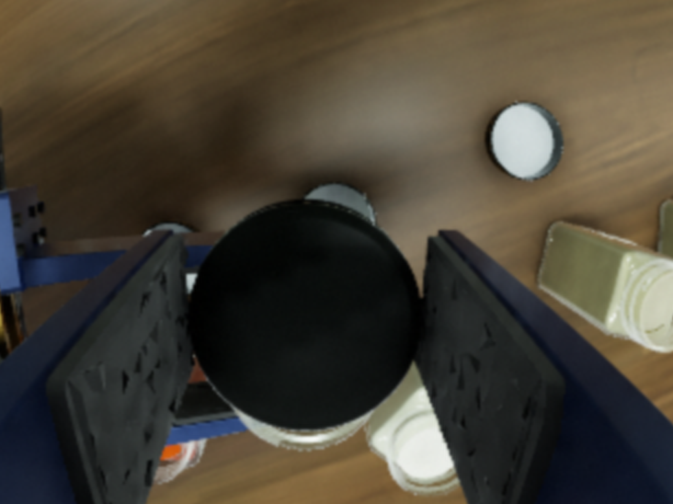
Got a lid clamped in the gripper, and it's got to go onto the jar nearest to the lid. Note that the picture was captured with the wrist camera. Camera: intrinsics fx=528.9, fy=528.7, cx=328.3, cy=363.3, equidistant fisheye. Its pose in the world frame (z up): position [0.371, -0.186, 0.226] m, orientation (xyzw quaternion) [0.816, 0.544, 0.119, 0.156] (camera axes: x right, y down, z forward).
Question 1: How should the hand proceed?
Tilt the lid's back end 5° to the far side, pivoting on its leading end. Move the lid 23.7 mm to the far side. Then push it straight on.

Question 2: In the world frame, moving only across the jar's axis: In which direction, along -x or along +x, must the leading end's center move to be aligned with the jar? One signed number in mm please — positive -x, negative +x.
-21.5

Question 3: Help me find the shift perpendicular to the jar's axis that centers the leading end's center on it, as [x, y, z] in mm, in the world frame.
[21.5, -10.1, 0.0]

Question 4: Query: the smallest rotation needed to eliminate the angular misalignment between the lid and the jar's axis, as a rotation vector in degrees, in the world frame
[2, 5, 0]

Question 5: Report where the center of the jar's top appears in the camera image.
(303, 386)

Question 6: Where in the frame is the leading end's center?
(305, 309)

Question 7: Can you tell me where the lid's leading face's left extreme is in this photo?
(197, 304)

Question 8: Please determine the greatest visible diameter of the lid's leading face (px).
216

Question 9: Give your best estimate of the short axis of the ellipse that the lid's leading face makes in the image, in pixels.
210

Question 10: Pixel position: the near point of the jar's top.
(307, 313)

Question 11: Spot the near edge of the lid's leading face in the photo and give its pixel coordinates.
(312, 198)

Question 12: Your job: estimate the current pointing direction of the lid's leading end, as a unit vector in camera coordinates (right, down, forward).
[-0.03, -0.30, 0.95]

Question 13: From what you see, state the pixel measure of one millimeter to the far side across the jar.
3.9

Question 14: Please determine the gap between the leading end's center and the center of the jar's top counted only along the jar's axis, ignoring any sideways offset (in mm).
16.0

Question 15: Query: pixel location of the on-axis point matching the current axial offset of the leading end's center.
(302, 419)

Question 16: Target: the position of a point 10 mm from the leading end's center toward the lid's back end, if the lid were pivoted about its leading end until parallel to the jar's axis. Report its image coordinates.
(304, 325)

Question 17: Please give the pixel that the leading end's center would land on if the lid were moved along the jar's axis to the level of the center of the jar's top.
(307, 288)
